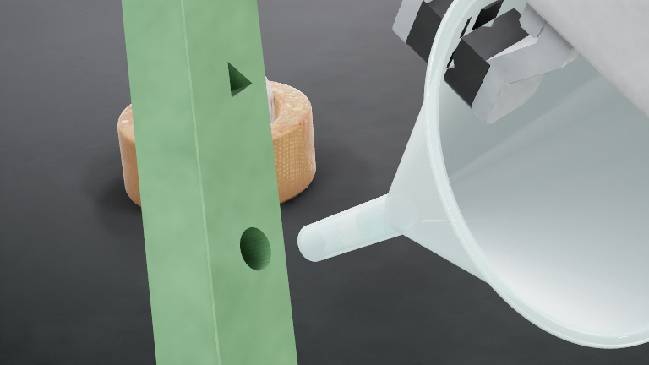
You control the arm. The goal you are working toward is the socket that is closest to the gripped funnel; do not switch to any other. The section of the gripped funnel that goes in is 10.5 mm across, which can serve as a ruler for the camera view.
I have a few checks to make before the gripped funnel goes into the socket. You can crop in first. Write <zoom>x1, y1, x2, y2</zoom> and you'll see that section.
<zoom>200, 115, 450, 365</zoom>
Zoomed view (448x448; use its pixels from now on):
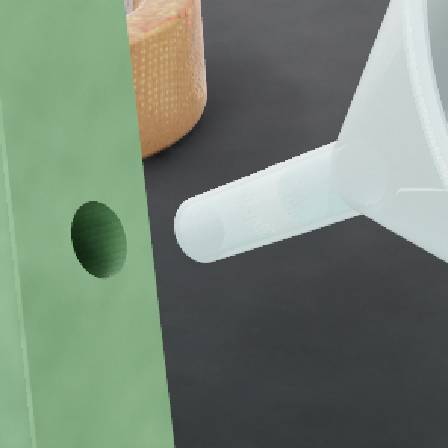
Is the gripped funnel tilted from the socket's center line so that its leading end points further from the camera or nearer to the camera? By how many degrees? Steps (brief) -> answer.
If it were straight, the gripped funnel would be seen about 49° from end-on
It's seen about 37° from end-on
Its tail end leans 49 - 37 = 12° nearer to the camera, so its leading end points further from the camera
=> further, 12°
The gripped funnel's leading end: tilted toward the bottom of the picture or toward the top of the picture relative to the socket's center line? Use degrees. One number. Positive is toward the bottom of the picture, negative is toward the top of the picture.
+3
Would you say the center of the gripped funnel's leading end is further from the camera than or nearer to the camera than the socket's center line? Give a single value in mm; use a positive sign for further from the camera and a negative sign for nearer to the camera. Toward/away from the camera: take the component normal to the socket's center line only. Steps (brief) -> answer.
Leading end at [202, 229], socket at [99, 240]
Gap along the axis ≈ 22.2 mm
Pushed straight in, it lands at [97, 258]
Its miss has a component of 6.1 px nearer to the camera
Scale that way ≈ 4.35 px/mm
Offset = 6.1 / 4.35 = 1.4 mm
=> -1.4
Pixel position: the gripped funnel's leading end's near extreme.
[175, 237]
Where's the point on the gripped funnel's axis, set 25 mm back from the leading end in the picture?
[299, 195]
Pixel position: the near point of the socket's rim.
[72, 247]
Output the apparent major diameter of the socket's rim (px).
79 px
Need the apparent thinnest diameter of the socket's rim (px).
54 px
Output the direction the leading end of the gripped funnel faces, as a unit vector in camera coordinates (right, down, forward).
[-0.57, 0.23, 0.79]
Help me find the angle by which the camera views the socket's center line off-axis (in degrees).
47°
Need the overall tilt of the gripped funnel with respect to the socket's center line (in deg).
13°
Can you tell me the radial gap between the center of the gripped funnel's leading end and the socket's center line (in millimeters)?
3.0 mm
